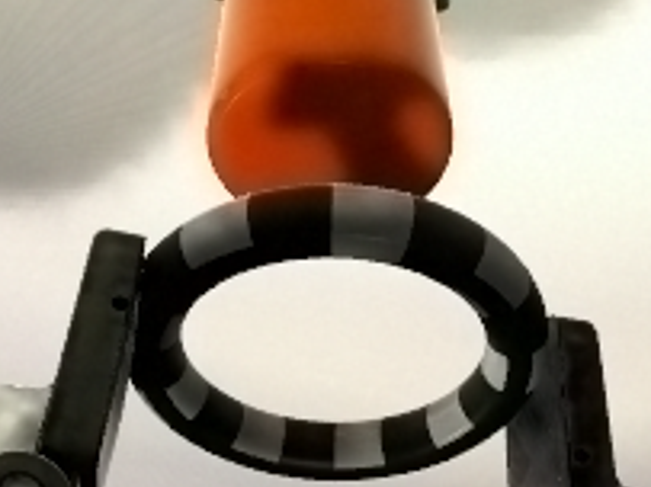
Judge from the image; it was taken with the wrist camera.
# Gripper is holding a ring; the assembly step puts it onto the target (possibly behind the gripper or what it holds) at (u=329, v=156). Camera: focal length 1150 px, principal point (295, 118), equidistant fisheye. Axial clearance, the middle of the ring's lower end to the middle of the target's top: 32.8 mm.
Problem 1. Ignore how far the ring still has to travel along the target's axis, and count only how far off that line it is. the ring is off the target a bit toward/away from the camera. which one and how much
away, 1.9 mm

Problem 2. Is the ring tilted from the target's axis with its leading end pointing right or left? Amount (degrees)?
1° right

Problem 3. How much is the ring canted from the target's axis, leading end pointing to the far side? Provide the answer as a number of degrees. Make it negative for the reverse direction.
1
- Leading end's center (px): (333, 323)
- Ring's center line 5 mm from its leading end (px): (333, 351)
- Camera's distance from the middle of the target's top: 18.5 cm
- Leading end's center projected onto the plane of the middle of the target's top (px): (332, 164)
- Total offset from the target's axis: 2.0 mm
